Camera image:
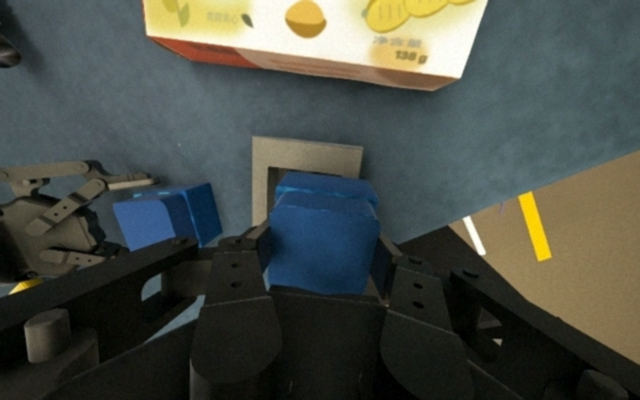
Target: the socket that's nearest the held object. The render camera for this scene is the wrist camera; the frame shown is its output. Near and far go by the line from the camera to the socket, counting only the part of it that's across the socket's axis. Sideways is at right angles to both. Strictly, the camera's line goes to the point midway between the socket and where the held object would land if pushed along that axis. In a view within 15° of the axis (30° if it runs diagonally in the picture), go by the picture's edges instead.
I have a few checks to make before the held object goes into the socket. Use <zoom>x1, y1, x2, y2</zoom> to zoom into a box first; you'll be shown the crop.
<zoom>220, 80, 430, 290</zoom>
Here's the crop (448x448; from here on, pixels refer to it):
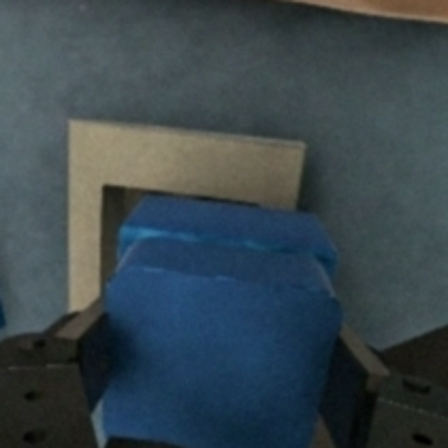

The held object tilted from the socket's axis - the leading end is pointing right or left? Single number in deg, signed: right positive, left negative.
-8

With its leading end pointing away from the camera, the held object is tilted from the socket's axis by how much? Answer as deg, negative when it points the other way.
-1

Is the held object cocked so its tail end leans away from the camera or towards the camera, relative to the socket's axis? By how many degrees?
1 degree away

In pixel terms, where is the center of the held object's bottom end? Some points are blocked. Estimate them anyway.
(220, 282)

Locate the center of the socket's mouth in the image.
(173, 269)

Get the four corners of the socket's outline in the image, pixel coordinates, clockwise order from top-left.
(101, 182), (260, 203), (240, 351), (98, 326)

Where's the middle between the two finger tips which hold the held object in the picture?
(218, 346)

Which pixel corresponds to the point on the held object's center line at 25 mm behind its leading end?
(218, 314)

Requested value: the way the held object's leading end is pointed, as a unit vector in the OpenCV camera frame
[0.04, -0.37, 0.93]

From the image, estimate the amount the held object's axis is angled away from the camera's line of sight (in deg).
25

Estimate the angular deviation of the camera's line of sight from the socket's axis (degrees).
24

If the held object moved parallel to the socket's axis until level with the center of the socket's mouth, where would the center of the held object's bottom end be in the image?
(223, 275)

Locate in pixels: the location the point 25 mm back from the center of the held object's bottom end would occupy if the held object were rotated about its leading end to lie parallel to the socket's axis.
(209, 308)

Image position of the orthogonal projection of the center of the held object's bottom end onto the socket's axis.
(167, 277)
